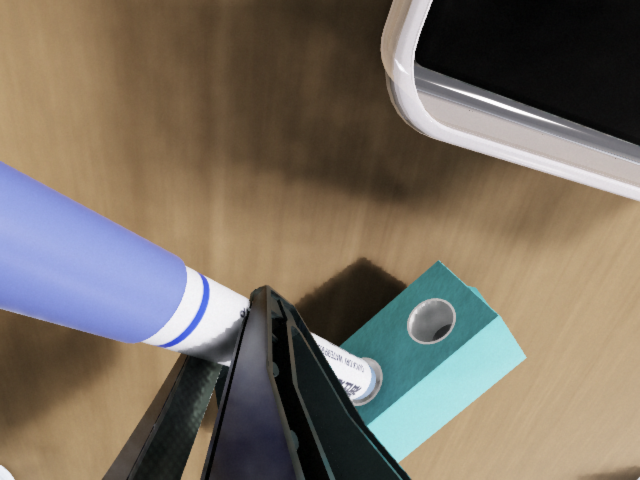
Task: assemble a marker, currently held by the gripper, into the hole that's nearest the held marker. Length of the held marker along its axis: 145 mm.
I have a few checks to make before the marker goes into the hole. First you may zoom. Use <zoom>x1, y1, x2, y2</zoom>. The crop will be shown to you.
<zoom>320, 340, 420, 440</zoom>
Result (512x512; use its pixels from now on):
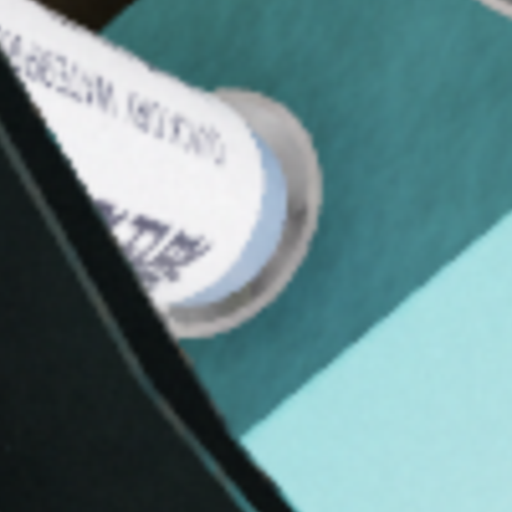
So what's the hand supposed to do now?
Swing the marker's tail end 4° up in the image and 9° away from the camera, pivoting on its leading end. Move the marker 2.1 mm away from the camera. Then push it straight in.
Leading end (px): [202, 211]
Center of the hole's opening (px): [205, 210]
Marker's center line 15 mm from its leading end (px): [121, 179]
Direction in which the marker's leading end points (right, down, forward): [0.48, 0.43, 0.76]
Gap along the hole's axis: 3.6 mm
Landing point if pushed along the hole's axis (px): [223, 223]
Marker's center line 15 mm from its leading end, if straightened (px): [104, 153]
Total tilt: 10°
